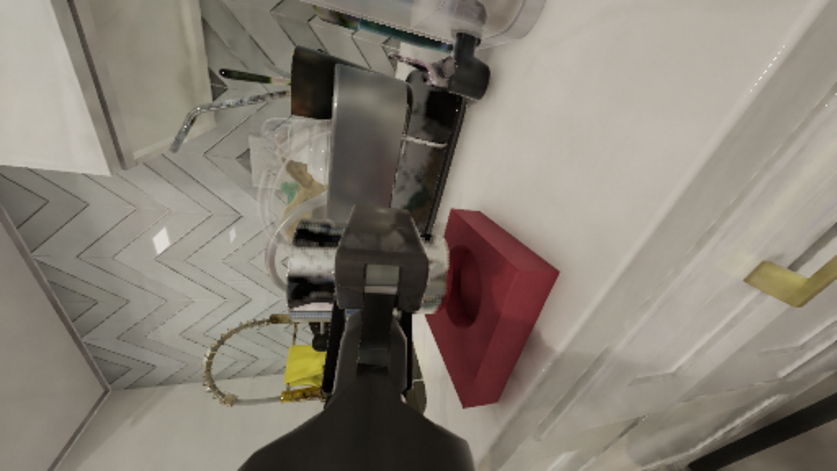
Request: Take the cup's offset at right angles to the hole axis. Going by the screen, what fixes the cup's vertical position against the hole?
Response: Bring it lower
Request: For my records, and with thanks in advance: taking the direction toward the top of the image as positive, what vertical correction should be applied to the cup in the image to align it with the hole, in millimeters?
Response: -9 mm
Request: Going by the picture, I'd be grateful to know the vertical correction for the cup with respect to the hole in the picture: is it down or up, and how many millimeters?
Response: Down, 9 mm
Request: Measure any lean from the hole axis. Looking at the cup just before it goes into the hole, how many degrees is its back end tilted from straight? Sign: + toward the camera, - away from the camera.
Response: -7.1°
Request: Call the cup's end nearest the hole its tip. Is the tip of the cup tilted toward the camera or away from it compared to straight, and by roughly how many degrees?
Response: Toward the camera, 7.1°
